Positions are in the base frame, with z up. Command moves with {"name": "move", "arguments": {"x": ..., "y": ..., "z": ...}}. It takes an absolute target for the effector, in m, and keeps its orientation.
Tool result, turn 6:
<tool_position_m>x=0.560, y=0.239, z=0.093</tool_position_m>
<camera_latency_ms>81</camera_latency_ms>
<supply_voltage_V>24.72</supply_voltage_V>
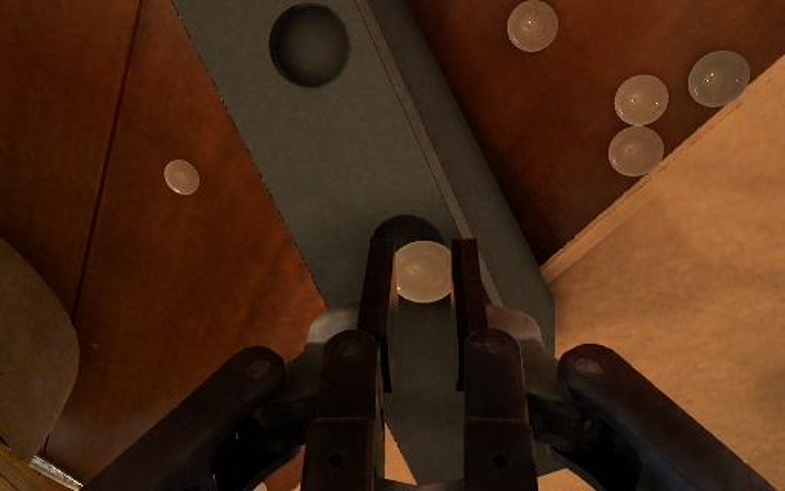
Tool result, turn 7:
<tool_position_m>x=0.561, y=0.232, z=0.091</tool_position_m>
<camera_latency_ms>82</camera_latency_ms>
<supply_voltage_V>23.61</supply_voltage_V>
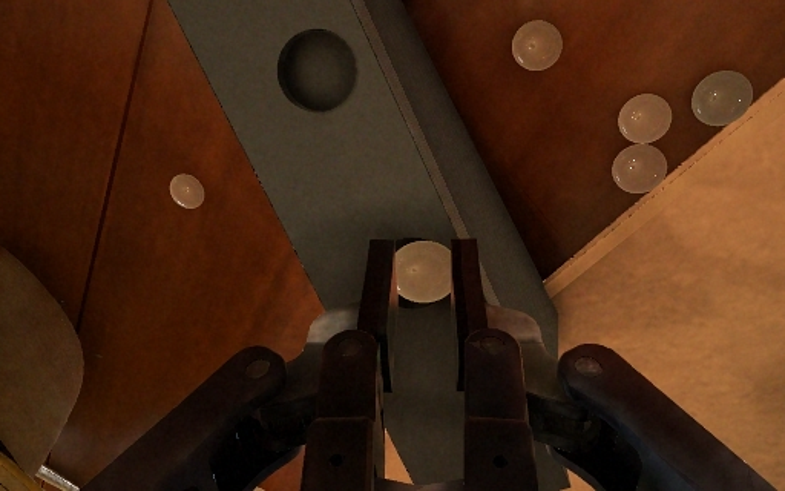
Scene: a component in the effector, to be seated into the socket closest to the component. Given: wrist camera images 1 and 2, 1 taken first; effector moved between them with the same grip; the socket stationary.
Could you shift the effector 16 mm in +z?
{"name": "move", "arguments": {"x": 0.561, "y": 0.232, "z": 0.107}}
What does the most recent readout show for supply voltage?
23.61 V
